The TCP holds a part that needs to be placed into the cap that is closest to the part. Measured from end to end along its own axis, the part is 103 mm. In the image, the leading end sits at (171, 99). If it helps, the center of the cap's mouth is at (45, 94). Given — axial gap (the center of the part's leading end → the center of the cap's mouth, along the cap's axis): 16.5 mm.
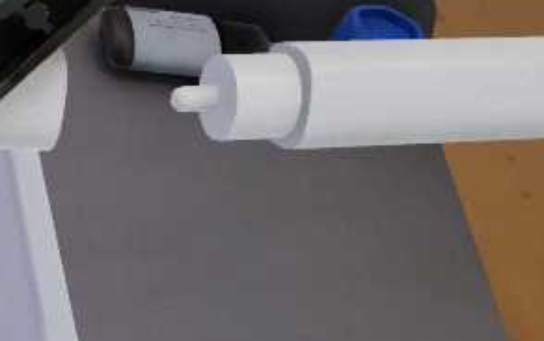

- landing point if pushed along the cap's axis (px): (46, 92)
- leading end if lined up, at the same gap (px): (171, 101)
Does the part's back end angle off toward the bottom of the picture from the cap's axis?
no
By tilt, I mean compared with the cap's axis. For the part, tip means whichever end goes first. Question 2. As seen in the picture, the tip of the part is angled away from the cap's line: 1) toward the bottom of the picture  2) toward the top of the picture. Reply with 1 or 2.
1
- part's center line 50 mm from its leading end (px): (511, 88)
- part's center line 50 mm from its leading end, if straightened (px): (513, 118)
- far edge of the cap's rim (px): (29, 93)
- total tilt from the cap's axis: 5 degrees
